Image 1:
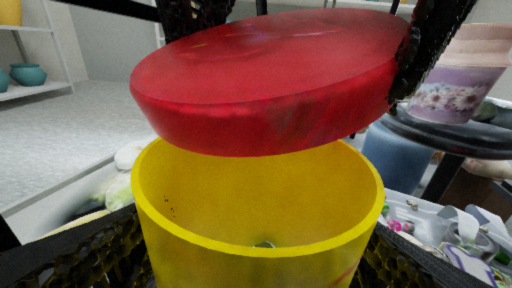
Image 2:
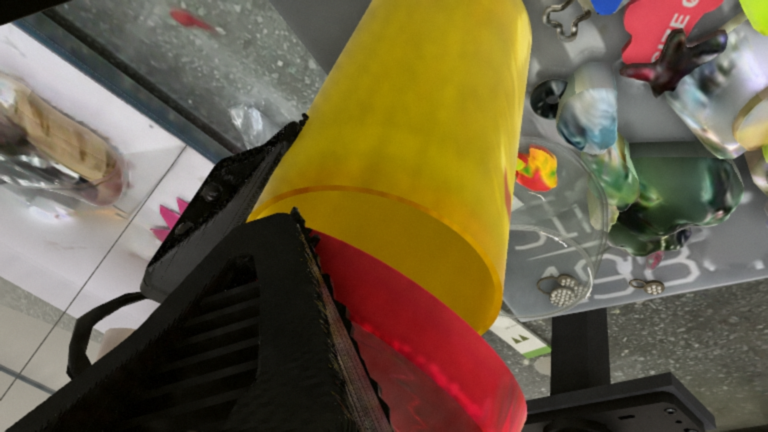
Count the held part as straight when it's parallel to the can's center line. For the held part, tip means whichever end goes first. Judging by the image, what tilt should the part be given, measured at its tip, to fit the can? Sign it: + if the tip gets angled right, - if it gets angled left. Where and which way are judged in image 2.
-17°

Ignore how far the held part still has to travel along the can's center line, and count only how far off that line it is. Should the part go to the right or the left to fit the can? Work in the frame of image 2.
It should go to the left.

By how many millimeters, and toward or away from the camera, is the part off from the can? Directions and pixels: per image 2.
14 mm toward the camera.

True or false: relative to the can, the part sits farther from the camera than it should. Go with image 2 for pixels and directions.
False

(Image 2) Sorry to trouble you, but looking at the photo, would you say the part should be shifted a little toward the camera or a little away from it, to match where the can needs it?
away

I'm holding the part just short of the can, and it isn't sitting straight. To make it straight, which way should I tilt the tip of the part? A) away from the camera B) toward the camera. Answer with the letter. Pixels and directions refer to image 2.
A

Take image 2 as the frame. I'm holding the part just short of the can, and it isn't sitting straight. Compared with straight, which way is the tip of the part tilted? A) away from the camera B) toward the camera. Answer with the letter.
B
